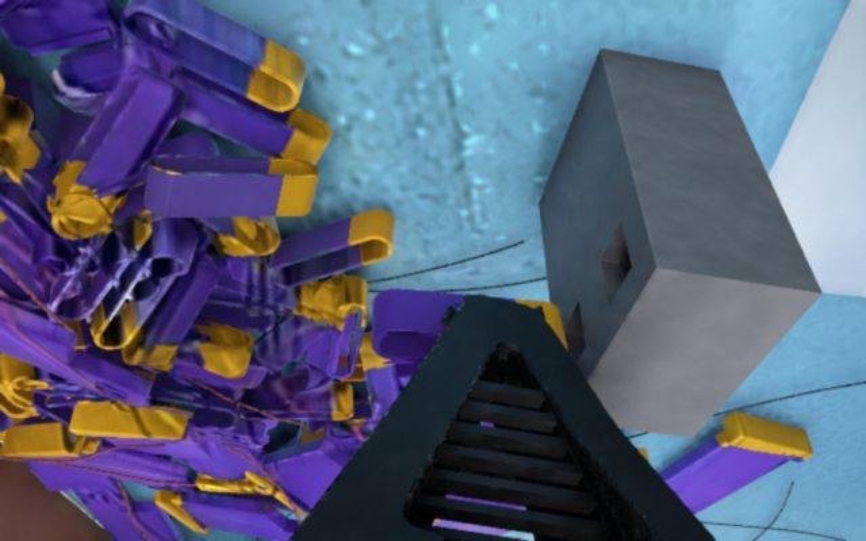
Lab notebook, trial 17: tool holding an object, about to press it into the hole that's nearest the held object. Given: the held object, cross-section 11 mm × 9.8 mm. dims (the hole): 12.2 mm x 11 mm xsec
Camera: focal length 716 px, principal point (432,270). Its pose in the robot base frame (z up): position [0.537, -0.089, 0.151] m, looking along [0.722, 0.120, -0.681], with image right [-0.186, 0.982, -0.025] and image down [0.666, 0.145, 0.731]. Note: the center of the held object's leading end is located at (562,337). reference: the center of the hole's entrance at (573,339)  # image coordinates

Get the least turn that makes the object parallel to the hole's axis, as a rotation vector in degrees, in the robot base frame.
[4, 0, 0]

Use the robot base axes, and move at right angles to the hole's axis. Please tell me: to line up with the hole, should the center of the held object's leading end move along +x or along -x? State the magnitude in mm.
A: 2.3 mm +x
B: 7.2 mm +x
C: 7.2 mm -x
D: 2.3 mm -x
A
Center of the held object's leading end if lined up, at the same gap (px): (558,337)

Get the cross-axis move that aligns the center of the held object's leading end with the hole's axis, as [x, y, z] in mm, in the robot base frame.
[2.3, 0.0, -2.0]
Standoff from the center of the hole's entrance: 3.4 mm

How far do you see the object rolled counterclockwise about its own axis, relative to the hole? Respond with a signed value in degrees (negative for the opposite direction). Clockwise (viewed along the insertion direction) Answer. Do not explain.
1

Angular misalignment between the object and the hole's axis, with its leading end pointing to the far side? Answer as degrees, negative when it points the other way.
3

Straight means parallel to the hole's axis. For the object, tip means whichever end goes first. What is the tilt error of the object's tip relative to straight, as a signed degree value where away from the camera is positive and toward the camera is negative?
+3°

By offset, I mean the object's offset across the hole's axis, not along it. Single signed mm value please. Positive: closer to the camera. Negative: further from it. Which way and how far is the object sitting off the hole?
3.0

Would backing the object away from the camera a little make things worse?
No

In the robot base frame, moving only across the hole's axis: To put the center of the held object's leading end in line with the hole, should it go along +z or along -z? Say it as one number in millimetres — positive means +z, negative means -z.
-2.0
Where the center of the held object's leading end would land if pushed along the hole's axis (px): (578,339)
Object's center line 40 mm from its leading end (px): (373,322)

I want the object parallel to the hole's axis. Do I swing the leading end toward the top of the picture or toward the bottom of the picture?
Down

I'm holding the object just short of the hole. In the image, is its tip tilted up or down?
Up
